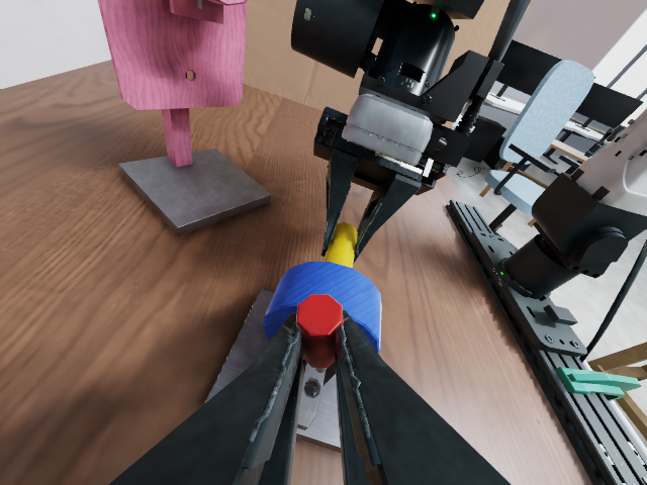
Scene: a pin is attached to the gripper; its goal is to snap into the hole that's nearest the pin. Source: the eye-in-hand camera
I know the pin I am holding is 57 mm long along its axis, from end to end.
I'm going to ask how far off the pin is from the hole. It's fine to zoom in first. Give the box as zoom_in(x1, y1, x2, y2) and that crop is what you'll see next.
zoom_in(270, 330, 380, 440)
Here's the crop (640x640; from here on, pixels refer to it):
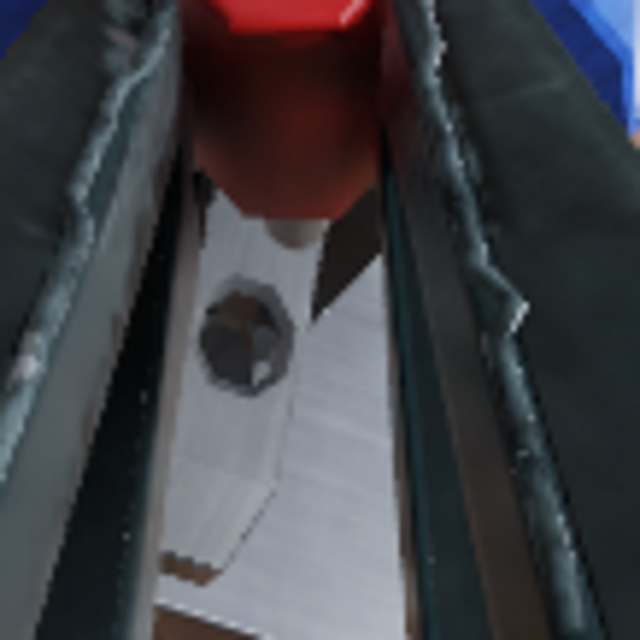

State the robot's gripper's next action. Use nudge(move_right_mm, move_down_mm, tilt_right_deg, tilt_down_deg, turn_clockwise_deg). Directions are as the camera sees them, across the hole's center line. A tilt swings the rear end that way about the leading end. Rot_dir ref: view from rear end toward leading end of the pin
nudge(-1.7, 4.6, 17, -2, 0)
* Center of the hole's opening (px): (243, 334)
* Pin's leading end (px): (297, 236)
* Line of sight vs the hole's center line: 21.3°
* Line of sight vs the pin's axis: 17.0°
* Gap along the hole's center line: 10.5 mm
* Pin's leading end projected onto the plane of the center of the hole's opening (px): (263, 277)
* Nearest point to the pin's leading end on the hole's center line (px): (276, 295)
